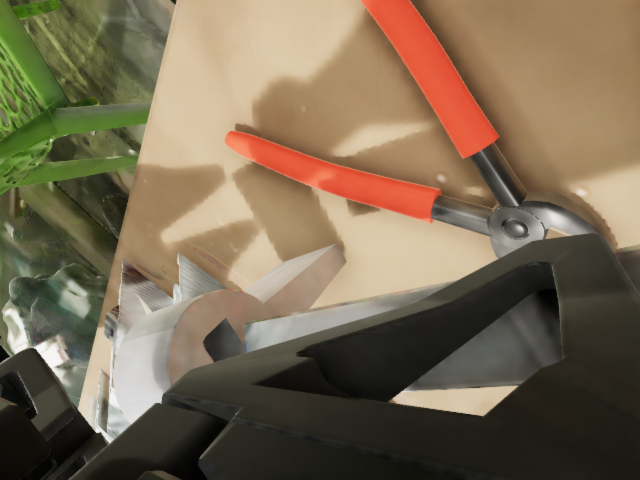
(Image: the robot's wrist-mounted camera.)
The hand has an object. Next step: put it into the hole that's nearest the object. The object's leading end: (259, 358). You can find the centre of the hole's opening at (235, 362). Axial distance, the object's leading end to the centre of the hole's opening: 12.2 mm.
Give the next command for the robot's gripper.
Swing the object's rear end 7 deg closer to the camera, pivoting on its leading end. Turn it 27 deg counterclockwise, as seen from its rear end. Then guide it straight in.

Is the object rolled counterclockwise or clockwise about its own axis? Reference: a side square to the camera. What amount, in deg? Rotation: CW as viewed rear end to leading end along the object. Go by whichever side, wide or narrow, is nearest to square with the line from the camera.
counterclockwise, 6 deg

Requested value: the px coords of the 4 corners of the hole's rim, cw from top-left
(199, 341), (225, 317), (268, 381), (245, 407)

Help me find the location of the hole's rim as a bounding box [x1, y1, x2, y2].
[199, 317, 268, 407]

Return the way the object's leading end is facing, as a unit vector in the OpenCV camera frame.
[-0.78, 0.23, 0.58]

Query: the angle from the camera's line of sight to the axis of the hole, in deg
36 deg

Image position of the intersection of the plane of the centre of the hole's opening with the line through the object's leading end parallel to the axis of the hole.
(236, 362)

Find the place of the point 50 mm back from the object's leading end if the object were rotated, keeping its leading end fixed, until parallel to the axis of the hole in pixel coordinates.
(383, 338)
